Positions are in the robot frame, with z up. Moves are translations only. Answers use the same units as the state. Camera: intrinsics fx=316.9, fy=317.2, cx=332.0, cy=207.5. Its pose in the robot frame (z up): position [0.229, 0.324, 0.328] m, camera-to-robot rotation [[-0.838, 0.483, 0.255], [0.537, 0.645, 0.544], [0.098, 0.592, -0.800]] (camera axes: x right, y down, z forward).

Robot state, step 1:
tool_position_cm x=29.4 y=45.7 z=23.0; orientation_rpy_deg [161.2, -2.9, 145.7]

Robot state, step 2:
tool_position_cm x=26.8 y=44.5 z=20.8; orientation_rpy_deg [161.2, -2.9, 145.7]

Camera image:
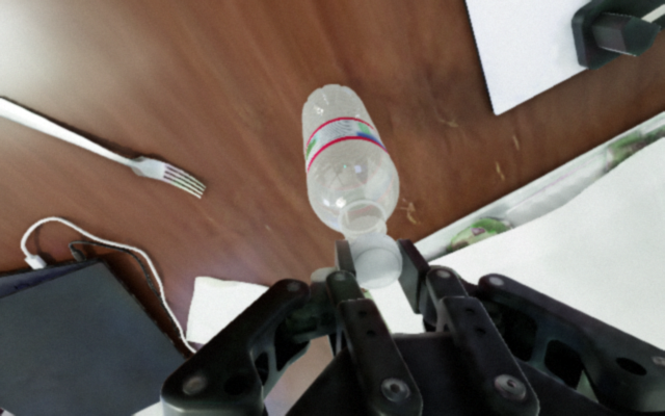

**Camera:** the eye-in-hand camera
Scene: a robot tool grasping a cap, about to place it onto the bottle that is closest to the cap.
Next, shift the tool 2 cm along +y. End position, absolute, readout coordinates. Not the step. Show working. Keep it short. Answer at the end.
Now at x=26.8 y=44.5 z=20.8
Move by x=0.0 y=2.0 z=0.0
x: 26.8 + 0.0 = 26.8
y: 44.5 + 2.0 = 46.5
z: 20.8 + 0.0 = 20.8
So: x=26.8 y=46.5 z=20.8
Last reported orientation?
[161.2, -2.9, 145.7]
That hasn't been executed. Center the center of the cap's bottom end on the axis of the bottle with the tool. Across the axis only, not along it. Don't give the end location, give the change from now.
x=-0.1 y=-0.2 z=0.0
